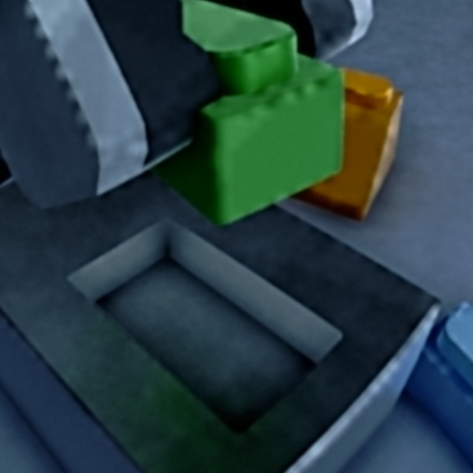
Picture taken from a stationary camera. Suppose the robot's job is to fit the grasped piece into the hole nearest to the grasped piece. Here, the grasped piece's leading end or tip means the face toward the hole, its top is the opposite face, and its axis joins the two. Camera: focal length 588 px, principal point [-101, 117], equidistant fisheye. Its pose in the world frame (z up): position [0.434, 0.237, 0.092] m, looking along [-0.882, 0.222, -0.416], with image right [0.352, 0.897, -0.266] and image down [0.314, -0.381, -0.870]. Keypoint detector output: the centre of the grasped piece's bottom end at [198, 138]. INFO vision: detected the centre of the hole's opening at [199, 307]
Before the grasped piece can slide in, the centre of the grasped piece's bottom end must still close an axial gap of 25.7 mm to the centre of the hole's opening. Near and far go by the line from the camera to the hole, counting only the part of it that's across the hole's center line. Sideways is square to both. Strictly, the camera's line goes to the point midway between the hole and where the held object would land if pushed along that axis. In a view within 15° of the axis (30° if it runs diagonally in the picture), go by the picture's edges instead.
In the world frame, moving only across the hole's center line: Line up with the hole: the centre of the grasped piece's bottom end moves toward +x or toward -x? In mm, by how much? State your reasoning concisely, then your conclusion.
Move to the right ≈ 0.7 mm, along [0.73, 0.68, 0.00]
Move further from the camera ≈ -1.8 mm, along [-0.68, 0.73, 0.00]
x: 0.7 × 0.73 + -1.8 × -0.68 = 1.7 mm
=> +x, 1.7 mm

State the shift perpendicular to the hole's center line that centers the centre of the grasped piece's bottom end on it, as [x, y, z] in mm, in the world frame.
[1.7, -0.8, 0.0]

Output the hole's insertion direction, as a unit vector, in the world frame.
[0.00, 0.00, -1.00]

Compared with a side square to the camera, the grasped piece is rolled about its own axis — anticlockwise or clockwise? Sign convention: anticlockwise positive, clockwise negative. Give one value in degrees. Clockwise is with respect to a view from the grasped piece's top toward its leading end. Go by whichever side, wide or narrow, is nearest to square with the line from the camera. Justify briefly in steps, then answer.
Across its leading end, its midline runs from [138, 159] to [253, 117]
Square to the camera, that would run from [130, 143] to [267, 132]
So it's rolled about 31° anticlockwise
=> 31

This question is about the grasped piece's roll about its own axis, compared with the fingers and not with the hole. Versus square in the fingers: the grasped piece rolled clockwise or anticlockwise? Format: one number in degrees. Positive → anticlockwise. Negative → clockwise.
-14

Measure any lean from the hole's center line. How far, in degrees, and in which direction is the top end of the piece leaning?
2° to the left

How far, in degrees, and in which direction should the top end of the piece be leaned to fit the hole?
2° to the right

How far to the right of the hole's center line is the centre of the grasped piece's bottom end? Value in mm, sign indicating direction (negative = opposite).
-0.7

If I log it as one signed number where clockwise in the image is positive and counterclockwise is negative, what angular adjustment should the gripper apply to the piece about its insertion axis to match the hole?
-14°

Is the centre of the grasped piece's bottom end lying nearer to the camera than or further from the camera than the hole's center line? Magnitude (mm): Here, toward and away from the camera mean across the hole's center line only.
Further, 1.8 mm

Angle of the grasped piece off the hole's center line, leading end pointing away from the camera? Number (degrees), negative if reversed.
-5

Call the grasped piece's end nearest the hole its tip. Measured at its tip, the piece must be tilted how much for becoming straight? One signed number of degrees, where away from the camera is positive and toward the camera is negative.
+5°
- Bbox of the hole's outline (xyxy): [65, 215, 344, 435]
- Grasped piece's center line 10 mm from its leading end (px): [191, 53]
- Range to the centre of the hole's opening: 8.4 cm
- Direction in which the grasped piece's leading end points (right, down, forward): [0.26, 0.91, 0.33]
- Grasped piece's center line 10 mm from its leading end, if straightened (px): [195, 56]
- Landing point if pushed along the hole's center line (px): [195, 298]
